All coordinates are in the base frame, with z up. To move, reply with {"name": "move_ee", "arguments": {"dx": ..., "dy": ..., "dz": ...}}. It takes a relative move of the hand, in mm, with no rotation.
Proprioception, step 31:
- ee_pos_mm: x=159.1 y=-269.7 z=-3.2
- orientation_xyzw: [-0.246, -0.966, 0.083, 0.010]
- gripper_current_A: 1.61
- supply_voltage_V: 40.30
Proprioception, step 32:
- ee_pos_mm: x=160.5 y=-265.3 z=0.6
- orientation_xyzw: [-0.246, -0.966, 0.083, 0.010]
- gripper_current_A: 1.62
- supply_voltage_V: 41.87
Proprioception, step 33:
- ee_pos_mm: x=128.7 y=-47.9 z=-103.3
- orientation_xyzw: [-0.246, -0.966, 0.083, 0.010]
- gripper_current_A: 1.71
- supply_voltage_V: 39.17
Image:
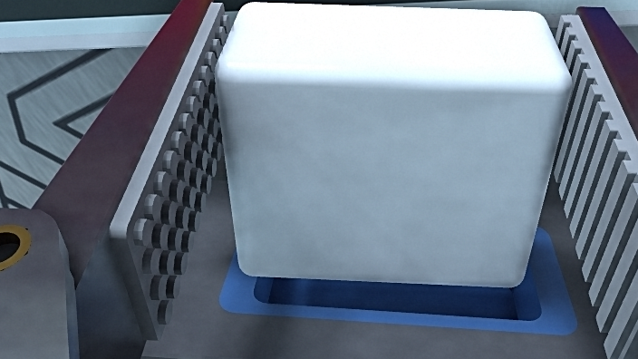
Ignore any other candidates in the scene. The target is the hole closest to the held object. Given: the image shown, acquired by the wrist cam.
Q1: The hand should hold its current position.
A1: {"name": "move_ee", "arguments": {"dx": 0.0, "dy": 0.0, "dz": 0.0}}
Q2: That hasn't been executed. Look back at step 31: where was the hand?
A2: x=159.1 y=-269.7 z=-3.2
